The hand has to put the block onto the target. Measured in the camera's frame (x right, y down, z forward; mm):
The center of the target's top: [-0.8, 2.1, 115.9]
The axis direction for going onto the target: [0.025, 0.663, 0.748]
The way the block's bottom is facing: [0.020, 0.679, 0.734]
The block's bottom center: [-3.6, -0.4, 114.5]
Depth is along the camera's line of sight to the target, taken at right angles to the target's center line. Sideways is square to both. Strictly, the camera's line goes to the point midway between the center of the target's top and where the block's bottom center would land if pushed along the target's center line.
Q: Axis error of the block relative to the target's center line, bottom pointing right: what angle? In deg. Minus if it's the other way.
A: 0

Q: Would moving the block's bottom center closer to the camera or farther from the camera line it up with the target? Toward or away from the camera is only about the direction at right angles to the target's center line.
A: Closer

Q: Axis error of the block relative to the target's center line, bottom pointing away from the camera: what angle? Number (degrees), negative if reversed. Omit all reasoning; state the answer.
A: -1

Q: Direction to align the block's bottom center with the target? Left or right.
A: Right
